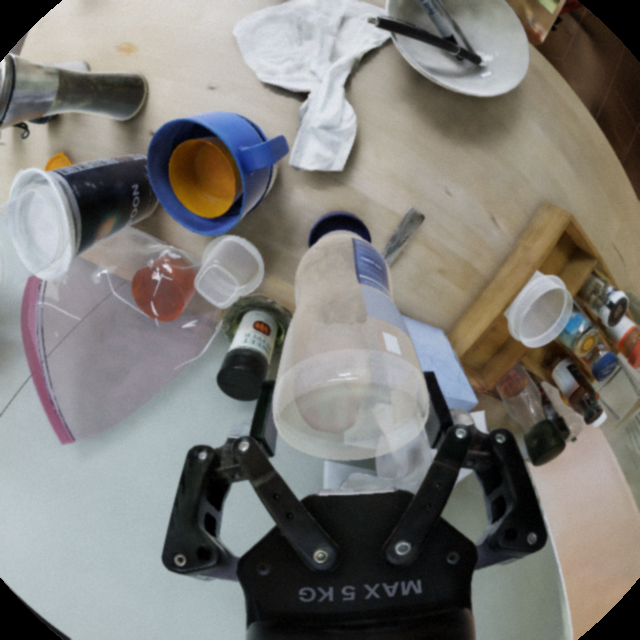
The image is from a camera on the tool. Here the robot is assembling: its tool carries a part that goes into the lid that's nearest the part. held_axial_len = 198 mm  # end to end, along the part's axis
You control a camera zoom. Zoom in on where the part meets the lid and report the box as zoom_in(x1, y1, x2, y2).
zoom_in(230, 180, 520, 470)
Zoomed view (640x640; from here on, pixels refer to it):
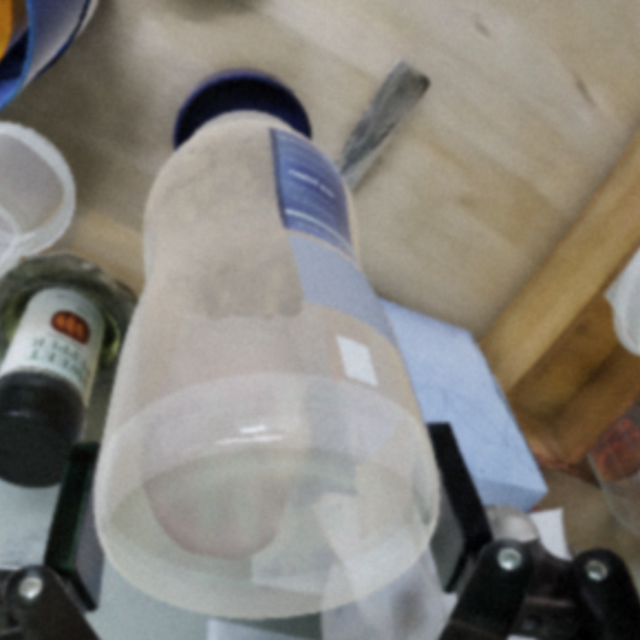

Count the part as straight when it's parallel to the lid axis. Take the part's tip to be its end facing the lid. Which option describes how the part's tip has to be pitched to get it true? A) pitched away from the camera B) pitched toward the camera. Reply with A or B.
A

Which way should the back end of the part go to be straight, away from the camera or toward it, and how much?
Toward the camera, 4.1 degrees.

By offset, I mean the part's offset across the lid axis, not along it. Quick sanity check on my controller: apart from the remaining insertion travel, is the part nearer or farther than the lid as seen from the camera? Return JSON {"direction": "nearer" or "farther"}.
{"direction": "farther"}

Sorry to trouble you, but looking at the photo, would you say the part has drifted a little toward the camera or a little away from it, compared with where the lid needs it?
away
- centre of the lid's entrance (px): (242, 141)
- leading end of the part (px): (245, 171)
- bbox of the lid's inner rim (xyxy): [177, 77, 308, 200]
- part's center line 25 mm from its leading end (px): (247, 195)
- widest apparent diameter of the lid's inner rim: 131 px
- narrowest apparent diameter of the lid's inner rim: 122 px
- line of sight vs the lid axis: 18.3°
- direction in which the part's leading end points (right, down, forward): [0.03, -0.61, 0.79]

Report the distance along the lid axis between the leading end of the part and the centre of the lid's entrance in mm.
Hard to tell from this far: probably 0 to 23 mm. A closer look would settle it.
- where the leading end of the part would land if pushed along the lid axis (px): (244, 165)
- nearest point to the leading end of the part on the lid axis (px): (243, 146)
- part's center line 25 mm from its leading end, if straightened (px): (247, 191)
